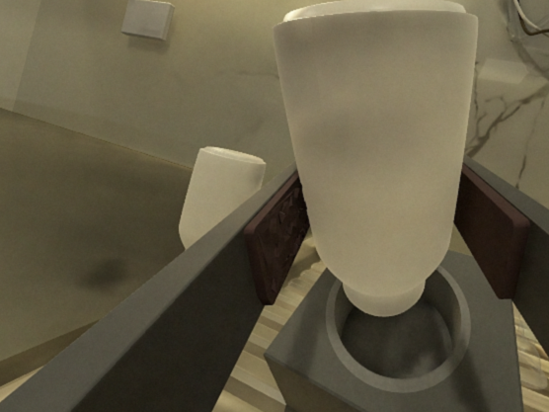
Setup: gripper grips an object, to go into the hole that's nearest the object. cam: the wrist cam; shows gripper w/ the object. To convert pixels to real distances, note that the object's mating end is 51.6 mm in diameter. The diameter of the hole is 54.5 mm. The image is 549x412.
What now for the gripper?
Shift the object 5.7 mm right and 6.9 mm towards the camera. Then guide it straight in.
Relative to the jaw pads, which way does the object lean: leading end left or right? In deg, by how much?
right, 1 deg
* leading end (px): [383, 277]
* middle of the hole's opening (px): [396, 301]
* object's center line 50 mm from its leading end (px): [379, 182]
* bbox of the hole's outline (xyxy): [334, 254, 460, 378]
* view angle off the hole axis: 34 deg
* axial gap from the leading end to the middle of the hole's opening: 6.5 mm
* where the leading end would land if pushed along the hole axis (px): [383, 287]
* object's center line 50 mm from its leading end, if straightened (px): [382, 183]
